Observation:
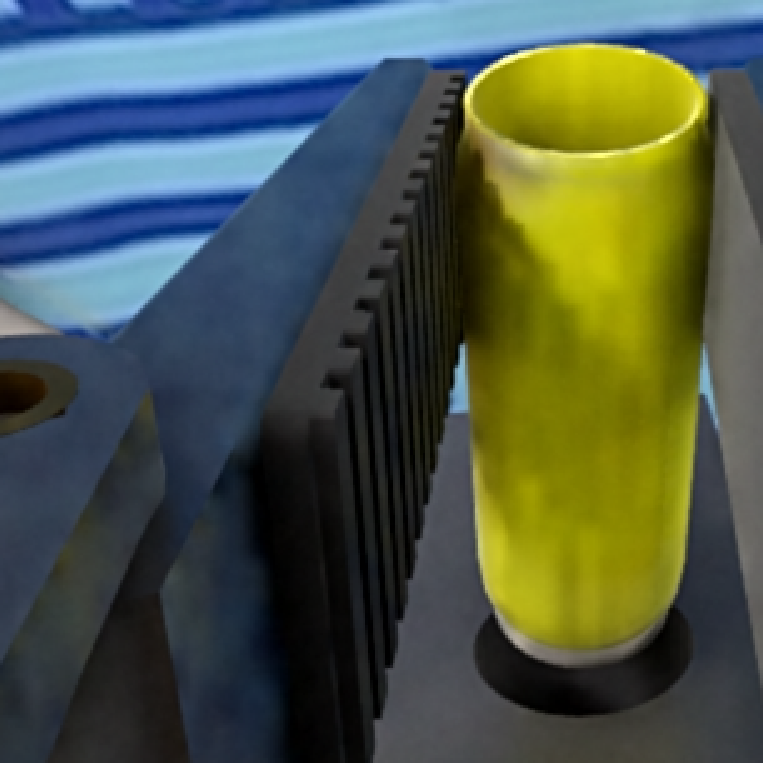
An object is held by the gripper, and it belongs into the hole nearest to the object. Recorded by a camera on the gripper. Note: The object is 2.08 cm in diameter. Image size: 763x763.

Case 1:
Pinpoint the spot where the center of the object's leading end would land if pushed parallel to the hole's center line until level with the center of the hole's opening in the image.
[583, 641]
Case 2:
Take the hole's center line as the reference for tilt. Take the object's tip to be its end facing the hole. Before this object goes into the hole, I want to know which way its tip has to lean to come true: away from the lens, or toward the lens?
Toward the lens
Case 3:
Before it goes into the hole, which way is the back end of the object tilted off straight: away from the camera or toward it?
The back end is tilted 13.5° toward the camera.
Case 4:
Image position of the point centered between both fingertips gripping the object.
[585, 192]
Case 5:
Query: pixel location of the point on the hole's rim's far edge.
[579, 579]
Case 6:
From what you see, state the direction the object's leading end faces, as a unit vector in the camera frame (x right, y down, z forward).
[0.02, 0.74, 0.67]
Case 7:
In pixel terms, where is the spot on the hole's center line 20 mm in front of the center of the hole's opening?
[573, 482]
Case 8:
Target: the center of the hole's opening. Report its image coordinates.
[583, 643]
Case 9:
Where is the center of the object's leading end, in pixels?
[580, 598]
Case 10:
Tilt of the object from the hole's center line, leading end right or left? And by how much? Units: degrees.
left, 2.7 degrees
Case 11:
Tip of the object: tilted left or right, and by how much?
Left by 2.7°
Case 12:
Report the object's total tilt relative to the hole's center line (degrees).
13.8 degrees
